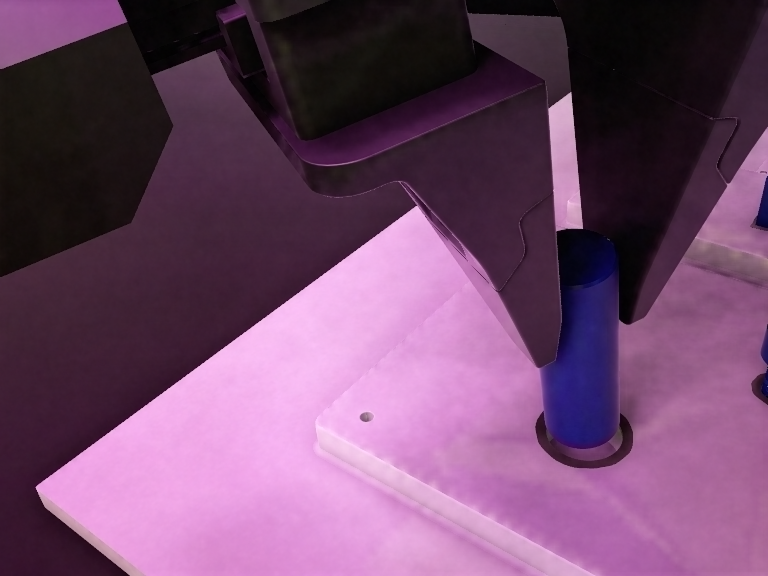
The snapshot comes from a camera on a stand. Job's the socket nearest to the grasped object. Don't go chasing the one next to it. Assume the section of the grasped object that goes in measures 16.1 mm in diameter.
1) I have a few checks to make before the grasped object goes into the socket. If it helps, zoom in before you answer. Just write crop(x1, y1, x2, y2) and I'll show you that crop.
crop(360, 170, 750, 560)
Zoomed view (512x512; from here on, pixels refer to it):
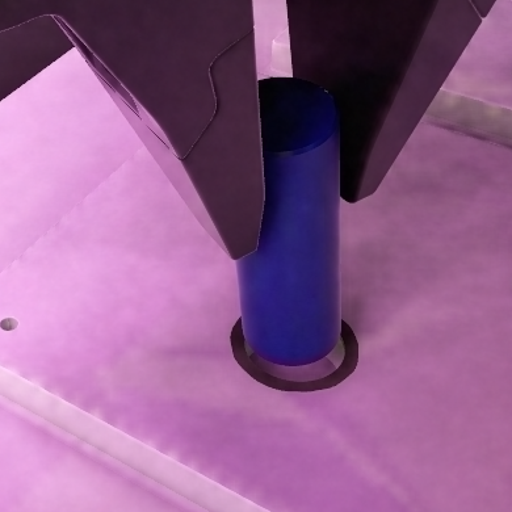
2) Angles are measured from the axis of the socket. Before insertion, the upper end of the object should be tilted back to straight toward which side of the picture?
Right
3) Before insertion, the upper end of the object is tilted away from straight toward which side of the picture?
Left
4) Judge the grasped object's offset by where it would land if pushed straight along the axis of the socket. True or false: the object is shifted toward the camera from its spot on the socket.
True
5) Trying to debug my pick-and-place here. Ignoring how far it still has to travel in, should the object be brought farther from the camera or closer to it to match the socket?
Farther
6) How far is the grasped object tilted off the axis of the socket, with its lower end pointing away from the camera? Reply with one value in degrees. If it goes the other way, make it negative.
+10
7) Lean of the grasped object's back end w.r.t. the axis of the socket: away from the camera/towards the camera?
towards
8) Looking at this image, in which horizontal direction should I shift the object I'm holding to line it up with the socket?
To the right.
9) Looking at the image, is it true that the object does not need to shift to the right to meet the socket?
No
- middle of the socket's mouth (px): (294, 344)
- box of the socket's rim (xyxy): [244, 310, 345, 381]
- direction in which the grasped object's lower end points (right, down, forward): [0.20, 0.70, 0.68]
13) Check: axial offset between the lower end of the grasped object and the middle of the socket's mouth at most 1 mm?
no
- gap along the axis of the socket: 7.1 mm
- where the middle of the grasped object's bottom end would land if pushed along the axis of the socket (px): (288, 357)
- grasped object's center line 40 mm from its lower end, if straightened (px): (309, 132)
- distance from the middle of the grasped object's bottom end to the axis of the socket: 3.3 mm
